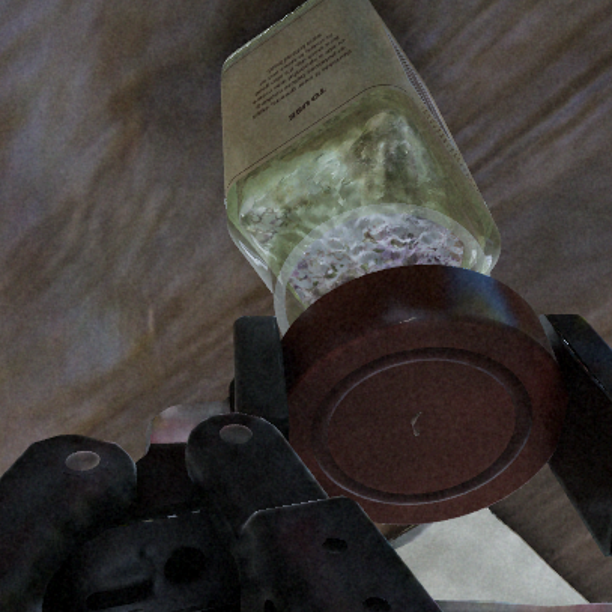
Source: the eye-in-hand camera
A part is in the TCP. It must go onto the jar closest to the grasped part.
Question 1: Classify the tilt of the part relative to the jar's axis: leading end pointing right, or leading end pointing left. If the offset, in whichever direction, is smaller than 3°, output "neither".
neither
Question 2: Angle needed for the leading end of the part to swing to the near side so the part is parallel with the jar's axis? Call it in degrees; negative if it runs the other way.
-4
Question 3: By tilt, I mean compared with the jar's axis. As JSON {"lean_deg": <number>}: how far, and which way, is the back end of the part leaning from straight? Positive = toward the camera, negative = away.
{"lean_deg": -4}
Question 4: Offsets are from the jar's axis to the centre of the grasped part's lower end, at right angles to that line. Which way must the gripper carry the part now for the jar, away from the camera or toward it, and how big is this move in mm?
Toward the camera, 1.9 mm.
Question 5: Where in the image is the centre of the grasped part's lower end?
(406, 375)
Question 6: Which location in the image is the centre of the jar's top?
(381, 298)
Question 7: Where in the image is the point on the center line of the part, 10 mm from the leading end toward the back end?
(417, 419)
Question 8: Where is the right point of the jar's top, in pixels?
(490, 269)
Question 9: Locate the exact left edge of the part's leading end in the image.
(272, 406)
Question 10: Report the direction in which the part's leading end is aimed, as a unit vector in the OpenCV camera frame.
[0.01, -0.60, 0.80]
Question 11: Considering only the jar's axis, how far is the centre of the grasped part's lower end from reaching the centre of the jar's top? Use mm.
20.2 mm
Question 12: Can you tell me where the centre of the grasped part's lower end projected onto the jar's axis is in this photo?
(400, 367)
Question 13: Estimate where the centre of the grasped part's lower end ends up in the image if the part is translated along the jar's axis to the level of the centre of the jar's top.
(387, 305)
